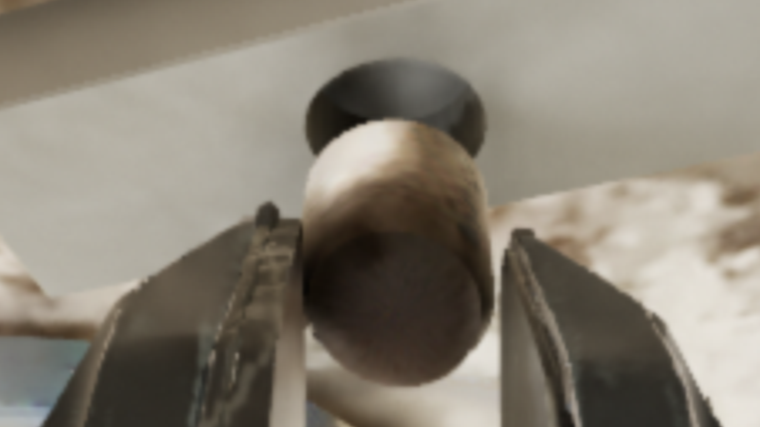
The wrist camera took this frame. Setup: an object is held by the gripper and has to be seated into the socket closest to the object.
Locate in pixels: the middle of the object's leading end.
(395, 204)
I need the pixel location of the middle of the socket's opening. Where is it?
(396, 130)
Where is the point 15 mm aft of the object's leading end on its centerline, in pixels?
(392, 299)
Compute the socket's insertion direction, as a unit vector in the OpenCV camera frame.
[0.00, -0.78, 0.62]
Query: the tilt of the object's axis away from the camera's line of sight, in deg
31°
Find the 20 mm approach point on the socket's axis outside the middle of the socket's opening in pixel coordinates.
(406, 299)
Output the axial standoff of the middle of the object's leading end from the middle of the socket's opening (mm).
9.2 mm
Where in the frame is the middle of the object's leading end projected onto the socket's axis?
(400, 203)
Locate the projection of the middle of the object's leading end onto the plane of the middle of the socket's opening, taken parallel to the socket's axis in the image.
(391, 131)
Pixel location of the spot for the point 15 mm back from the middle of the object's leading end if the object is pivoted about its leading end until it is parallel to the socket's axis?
(403, 341)
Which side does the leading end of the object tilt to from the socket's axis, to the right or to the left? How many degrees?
right, 3°
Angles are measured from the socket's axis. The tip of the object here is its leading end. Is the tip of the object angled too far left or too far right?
Too far right
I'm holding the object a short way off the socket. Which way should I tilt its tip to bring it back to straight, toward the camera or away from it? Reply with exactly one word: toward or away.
toward
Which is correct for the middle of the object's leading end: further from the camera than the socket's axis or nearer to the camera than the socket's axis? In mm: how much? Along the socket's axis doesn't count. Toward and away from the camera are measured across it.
further, 0.2 mm
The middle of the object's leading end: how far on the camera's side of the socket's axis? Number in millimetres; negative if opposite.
-0.2
